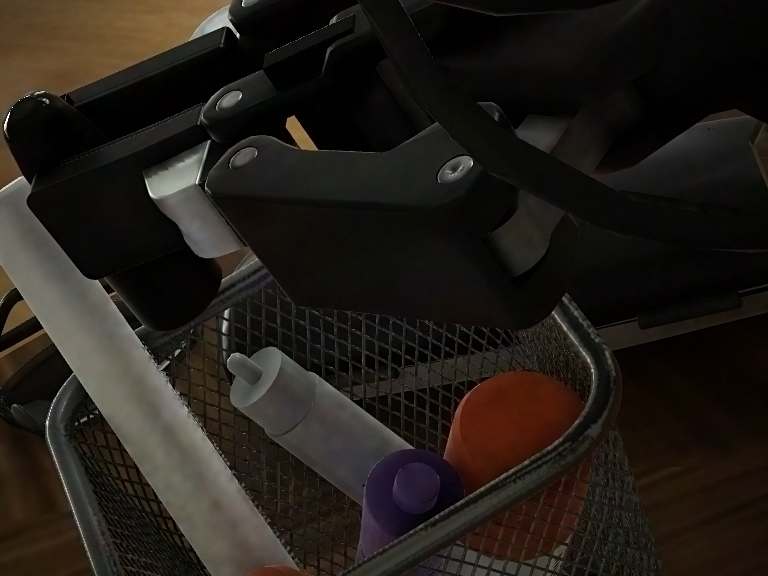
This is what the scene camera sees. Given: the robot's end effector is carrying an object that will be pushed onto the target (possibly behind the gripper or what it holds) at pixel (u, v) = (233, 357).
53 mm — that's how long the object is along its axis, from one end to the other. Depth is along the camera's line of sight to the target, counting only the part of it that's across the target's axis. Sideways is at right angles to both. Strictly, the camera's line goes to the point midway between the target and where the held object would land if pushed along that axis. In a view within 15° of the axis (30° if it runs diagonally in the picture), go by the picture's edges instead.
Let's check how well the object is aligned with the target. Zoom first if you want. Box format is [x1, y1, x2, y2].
[70, 260, 290, 480]
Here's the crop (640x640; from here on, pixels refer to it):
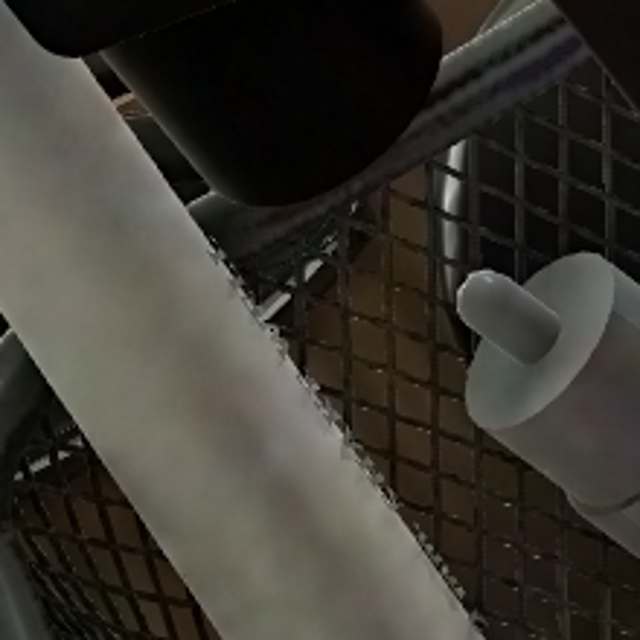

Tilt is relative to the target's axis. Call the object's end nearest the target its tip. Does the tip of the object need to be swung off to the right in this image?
No.

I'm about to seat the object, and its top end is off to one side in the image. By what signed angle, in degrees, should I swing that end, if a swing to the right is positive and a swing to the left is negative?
7°

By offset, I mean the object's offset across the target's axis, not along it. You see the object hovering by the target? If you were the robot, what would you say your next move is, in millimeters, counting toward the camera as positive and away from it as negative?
-5.6 mm

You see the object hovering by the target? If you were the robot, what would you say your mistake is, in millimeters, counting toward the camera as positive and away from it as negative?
+5.6 mm

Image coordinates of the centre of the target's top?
(475, 282)

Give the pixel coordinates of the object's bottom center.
(322, 96)

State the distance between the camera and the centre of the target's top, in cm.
47.5 cm

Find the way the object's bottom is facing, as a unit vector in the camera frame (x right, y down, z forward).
[0.47, 0.62, 0.63]

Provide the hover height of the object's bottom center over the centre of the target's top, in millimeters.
23.5

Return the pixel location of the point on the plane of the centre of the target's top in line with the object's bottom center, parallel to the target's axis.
(476, 341)
